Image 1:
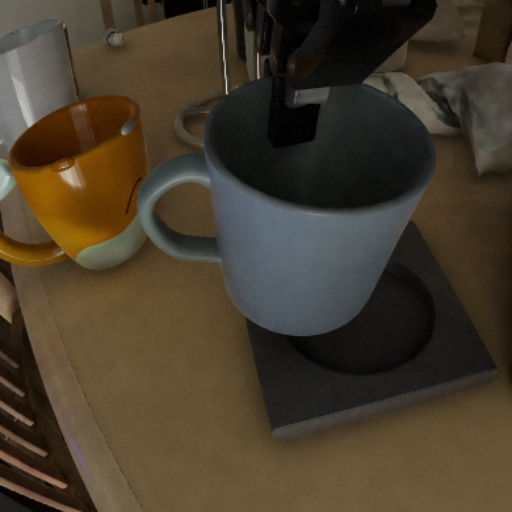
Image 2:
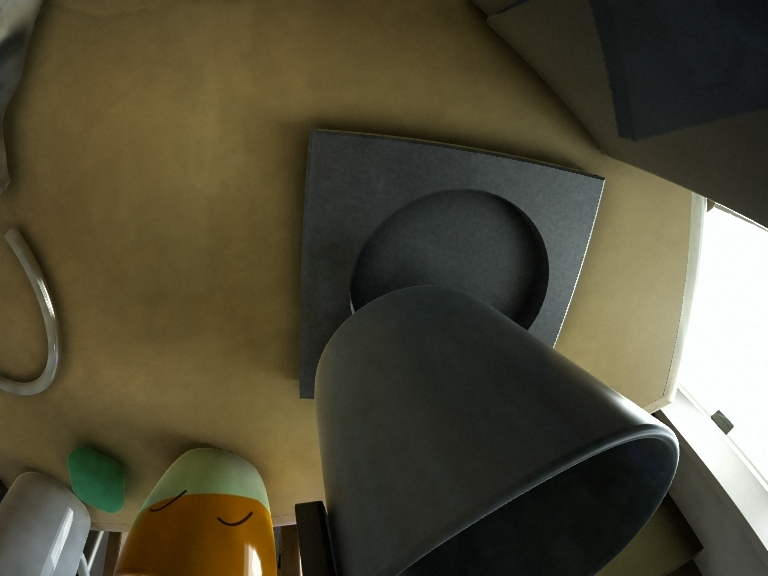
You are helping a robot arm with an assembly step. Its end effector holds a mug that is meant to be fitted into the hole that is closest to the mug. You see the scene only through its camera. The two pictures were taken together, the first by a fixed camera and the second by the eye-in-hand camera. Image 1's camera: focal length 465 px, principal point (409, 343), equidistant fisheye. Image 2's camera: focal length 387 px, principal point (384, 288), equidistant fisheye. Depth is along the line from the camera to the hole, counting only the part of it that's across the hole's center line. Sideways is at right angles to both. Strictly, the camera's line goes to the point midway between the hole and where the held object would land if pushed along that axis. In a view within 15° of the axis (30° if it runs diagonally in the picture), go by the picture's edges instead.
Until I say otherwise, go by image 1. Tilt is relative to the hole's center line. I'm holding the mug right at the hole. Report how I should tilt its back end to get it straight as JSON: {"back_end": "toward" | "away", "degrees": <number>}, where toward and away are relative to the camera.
{"back_end": "away", "degrees": 7}

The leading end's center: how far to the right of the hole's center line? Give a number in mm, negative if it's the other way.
-31.5

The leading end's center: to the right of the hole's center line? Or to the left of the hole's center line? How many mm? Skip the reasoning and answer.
Left, 31.5 mm

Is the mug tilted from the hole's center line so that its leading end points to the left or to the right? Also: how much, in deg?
Left, 8°

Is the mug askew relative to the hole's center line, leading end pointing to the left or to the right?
Left

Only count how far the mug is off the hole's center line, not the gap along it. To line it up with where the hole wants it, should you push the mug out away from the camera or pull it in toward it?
Pull in

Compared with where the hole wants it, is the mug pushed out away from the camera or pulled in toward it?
Pushed out
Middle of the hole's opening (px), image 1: (358, 307)
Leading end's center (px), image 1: (298, 270)
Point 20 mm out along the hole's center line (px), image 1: (360, 281)
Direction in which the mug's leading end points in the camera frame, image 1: [-0.28, 0.47, 0.84]
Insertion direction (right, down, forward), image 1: [-0.14, 0.57, 0.81]
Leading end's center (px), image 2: (415, 378)
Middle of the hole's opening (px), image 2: (455, 292)
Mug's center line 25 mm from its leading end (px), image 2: (439, 417)
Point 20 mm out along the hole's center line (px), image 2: (469, 316)
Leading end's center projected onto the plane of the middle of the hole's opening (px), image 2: (407, 348)
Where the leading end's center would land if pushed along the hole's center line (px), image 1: (300, 296)
